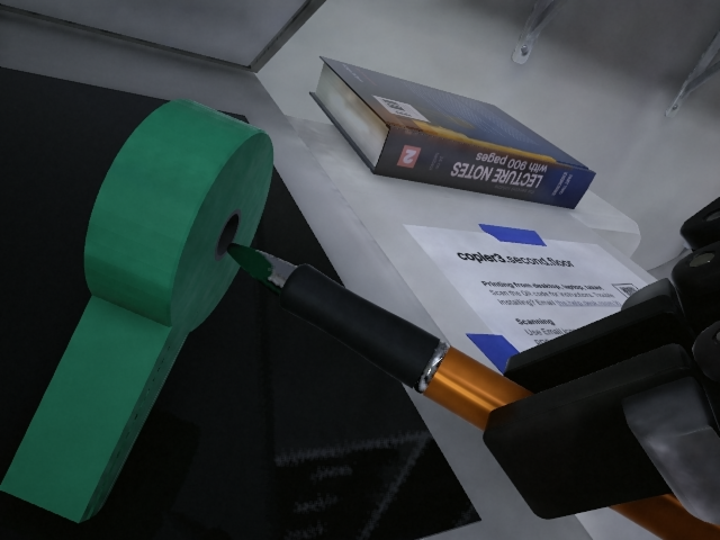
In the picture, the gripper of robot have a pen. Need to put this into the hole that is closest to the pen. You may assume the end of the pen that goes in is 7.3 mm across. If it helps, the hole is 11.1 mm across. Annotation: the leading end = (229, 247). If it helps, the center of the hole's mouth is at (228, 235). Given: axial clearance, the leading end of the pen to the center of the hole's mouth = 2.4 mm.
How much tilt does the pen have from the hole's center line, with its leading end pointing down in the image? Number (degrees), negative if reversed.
-7
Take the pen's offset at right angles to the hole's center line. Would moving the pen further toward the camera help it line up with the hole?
No
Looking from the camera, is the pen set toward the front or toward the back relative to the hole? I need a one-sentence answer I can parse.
It is set toward the front.
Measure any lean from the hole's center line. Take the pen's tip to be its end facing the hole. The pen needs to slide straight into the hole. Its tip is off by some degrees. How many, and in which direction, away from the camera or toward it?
11 degrees, away from the camera.
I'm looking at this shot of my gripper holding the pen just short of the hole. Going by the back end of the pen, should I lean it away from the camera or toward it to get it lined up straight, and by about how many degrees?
Away from the camera, 11°
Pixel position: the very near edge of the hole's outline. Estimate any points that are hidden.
(222, 232)
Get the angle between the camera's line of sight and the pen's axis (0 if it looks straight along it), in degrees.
64°
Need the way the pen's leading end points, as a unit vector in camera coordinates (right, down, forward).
[-0.85, -0.48, 0.21]
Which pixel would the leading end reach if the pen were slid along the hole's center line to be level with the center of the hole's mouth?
(220, 243)
